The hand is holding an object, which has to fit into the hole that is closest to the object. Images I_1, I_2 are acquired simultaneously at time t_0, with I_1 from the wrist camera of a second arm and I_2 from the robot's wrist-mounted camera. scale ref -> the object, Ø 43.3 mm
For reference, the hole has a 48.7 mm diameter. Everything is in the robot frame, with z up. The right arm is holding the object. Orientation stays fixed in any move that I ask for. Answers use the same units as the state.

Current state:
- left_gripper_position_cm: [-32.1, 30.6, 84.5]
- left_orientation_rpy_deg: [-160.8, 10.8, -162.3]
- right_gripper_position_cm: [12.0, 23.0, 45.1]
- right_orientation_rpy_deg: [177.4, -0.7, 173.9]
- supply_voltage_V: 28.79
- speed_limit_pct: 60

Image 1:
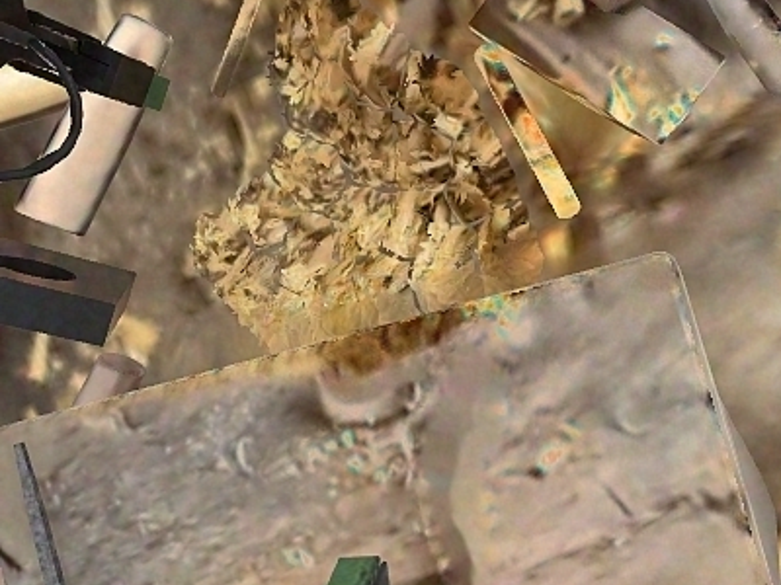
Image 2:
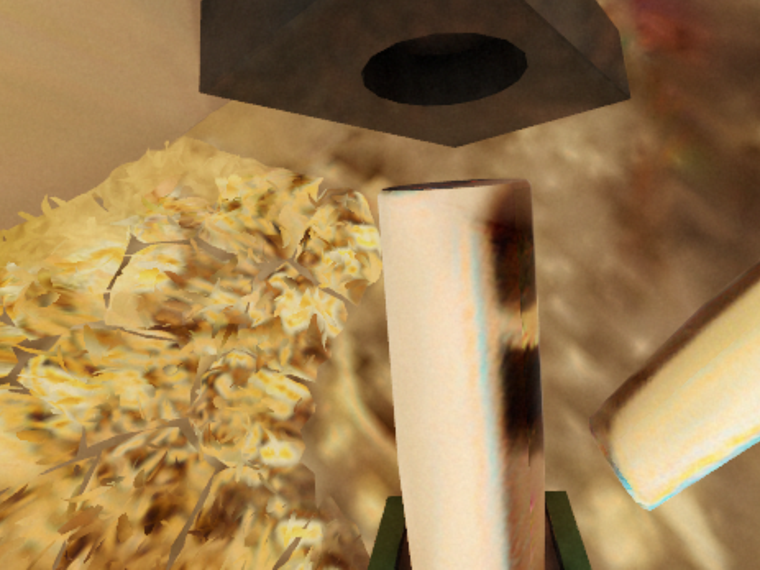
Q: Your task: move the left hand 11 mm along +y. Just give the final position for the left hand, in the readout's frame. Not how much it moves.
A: [-32.1, 31.7, 84.5]
